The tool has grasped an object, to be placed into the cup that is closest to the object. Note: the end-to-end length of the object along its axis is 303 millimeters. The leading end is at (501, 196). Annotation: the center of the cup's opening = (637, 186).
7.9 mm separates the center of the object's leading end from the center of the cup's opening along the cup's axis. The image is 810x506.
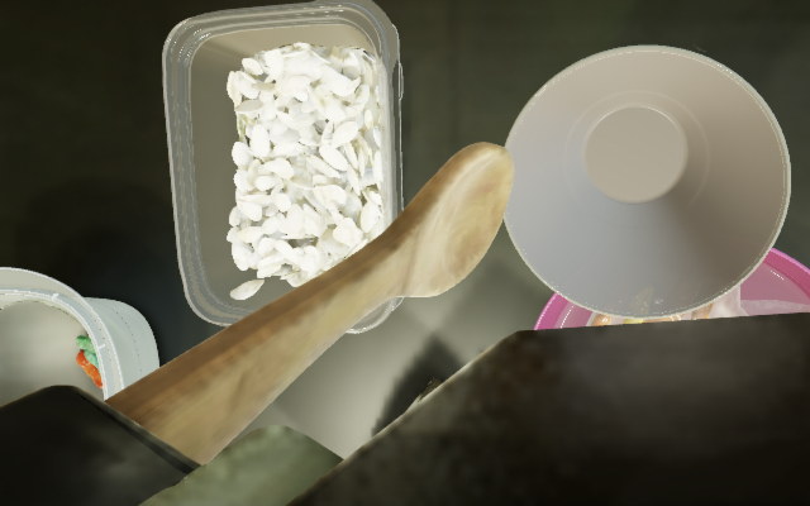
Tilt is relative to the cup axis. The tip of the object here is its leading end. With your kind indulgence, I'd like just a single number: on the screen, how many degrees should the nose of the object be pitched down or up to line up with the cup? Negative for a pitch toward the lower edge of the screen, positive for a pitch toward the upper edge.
-4°

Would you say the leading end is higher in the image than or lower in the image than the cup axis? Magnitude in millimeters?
lower, 4 mm

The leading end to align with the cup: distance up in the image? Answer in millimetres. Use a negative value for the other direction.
4

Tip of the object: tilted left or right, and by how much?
Right by 4°

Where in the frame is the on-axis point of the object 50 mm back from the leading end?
(462, 228)

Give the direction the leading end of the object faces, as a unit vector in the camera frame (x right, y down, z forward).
[0.35, -0.26, 0.90]

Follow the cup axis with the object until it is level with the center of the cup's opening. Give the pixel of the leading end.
(504, 194)

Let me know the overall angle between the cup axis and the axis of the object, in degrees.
6°
